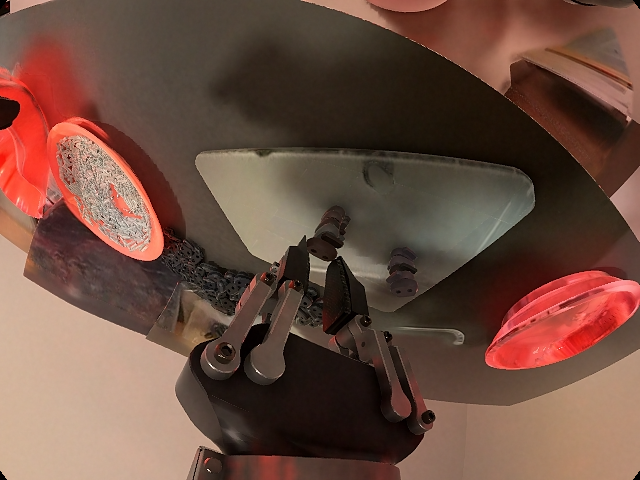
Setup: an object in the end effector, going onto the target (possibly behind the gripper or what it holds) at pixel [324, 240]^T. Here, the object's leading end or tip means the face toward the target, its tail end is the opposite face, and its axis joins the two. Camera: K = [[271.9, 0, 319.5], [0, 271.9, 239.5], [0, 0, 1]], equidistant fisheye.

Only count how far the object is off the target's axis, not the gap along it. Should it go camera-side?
No.
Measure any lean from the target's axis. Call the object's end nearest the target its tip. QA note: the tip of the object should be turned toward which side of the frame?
Left
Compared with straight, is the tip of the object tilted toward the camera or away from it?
The tip is tilted 12° toward the camera.
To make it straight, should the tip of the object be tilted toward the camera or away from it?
The tip should be tilted 12° away from the camera.
